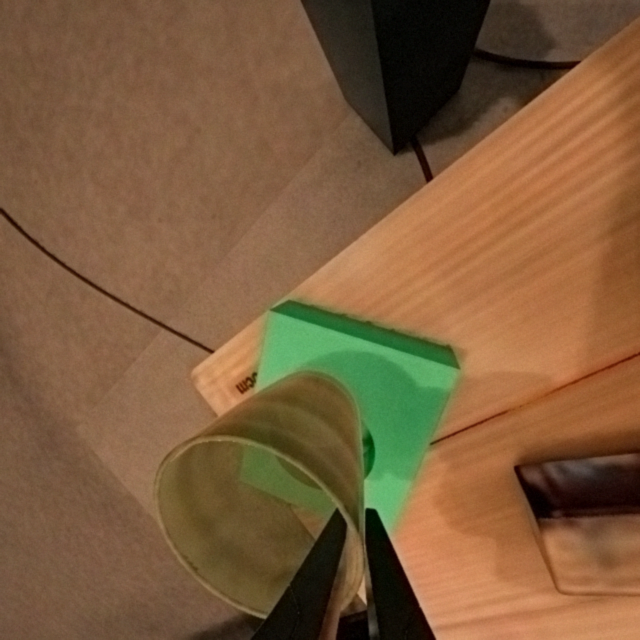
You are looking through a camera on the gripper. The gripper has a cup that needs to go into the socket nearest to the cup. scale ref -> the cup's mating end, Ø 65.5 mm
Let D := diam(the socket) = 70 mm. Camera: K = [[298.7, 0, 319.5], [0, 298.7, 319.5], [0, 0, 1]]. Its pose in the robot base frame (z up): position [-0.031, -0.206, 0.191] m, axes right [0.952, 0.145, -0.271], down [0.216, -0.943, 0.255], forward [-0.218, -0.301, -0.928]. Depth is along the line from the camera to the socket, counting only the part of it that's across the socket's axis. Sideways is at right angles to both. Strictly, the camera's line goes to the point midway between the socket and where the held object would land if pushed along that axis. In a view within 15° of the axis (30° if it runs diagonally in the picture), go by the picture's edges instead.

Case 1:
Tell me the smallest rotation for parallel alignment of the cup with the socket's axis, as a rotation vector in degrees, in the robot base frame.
[0, 0, 0]
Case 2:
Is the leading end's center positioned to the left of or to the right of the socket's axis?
left
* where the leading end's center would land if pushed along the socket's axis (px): (317, 405)
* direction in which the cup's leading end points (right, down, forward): [0.27, -0.26, 0.93]
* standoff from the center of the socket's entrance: 5 mm
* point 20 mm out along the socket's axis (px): (310, 467)
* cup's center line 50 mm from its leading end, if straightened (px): (283, 469)
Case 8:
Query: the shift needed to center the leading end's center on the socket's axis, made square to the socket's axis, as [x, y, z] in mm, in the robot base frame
[5.9, -27.9, 0.0]
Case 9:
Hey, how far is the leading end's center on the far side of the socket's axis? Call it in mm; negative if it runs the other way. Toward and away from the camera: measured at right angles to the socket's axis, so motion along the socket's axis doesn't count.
-26
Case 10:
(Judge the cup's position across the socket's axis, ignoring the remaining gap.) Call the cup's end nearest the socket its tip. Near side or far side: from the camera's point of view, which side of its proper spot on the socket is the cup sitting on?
Near side
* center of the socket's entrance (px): (319, 445)
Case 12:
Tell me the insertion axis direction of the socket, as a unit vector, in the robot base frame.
[0.00, 0.00, -1.00]
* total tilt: 0.4°
